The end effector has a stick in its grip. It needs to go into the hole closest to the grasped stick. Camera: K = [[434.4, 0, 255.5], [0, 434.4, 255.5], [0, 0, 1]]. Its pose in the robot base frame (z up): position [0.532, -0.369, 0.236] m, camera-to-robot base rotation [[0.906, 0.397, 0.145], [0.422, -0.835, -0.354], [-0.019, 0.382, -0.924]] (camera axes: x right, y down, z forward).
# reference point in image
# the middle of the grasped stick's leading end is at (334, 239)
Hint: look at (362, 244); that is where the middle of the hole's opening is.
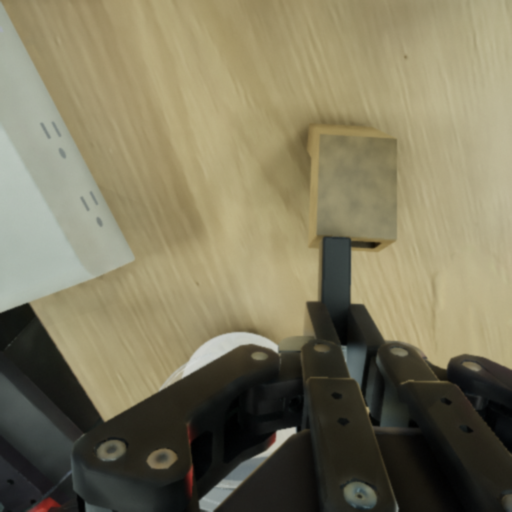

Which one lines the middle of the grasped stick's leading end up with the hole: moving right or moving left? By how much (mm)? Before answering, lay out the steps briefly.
Leading end at (334, 239), hole at (362, 244)
Gap along the axis ≈ 1.1 mm
Pushed straight in, it lands at (335, 236)
Its miss has a component of 27.6 px left
Scale that way ≈ 2.46 px/mm
Offset = 27.6 / 2.46 = 11.2 mm
=> right, 11.2 mm

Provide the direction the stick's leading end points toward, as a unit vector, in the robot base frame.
[-0.32, 0.78, -0.54]

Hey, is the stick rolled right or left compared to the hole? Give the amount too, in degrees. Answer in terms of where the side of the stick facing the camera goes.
left, 1°

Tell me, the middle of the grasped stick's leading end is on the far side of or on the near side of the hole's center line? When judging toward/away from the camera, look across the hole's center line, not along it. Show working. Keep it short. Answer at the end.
Leading end at (334, 239), hole at (362, 244)
Gap along the axis ≈ 1.1 mm
Pushed straight in, it lands at (335, 236)
Its miss has a component of 7.9 px to the near side
Scale that way ≈ 0.52 px/mm
Offset = 7.9 / 0.52 = 15.2 mm
=> near side

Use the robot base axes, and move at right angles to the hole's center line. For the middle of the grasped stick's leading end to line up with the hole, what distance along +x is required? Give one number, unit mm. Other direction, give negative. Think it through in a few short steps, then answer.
Move right ≈ 11.2 mm, along [0.86, 0.47, 0.18]
Move to the far side ≈ 15.2 mm, along [0.40, -0.41, -0.82]
x: 11.2 × 0.86 + 15.2 × 0.4 = 15.7 mm
=> 15.7

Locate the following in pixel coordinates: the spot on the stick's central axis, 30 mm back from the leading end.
(333, 314)

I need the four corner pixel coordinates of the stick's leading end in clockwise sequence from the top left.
(322, 235), (351, 236), (346, 242), (319, 241)

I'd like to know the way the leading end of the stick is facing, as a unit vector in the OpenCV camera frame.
[0.05, -0.98, 0.18]

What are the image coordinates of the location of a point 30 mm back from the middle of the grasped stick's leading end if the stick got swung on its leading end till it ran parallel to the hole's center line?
(333, 314)

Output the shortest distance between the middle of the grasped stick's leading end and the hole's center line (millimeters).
18.9 mm
